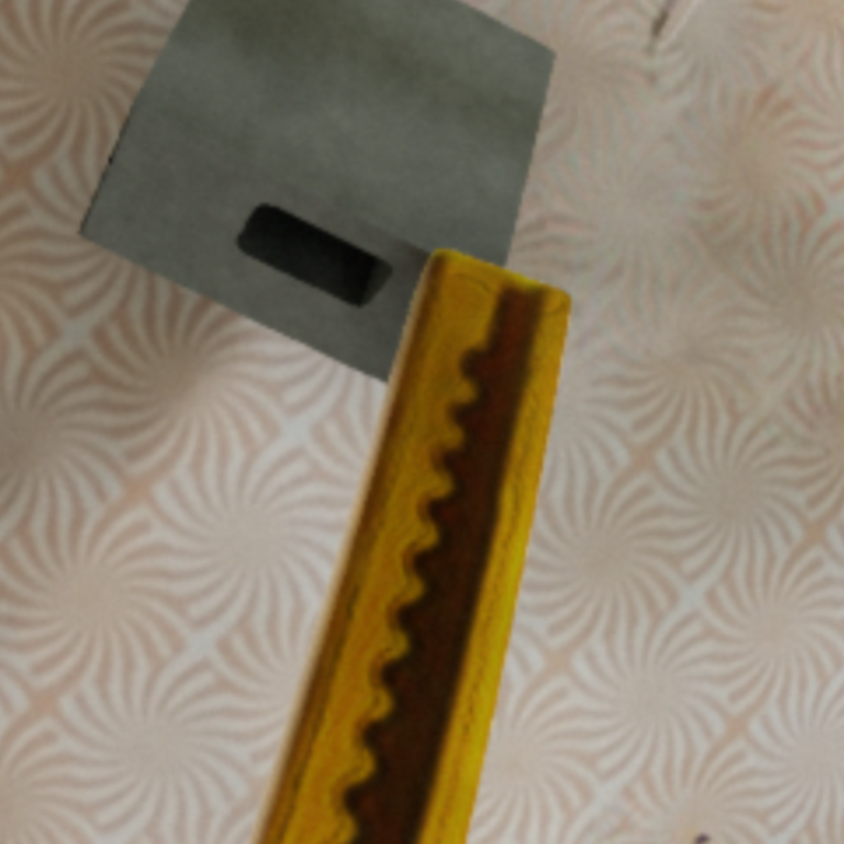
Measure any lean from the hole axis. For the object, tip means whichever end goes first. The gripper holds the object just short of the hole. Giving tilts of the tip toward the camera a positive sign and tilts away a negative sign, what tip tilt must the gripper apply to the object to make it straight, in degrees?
+5°

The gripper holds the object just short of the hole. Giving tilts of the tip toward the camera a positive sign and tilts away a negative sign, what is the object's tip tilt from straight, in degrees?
-5°

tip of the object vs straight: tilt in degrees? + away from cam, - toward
+5°

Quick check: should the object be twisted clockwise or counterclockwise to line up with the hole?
clockwise

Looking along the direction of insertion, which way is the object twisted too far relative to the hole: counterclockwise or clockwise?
counterclockwise

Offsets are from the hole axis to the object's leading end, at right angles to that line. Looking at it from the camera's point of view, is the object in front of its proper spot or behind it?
front

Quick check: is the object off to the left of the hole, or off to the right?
It's off to the right.
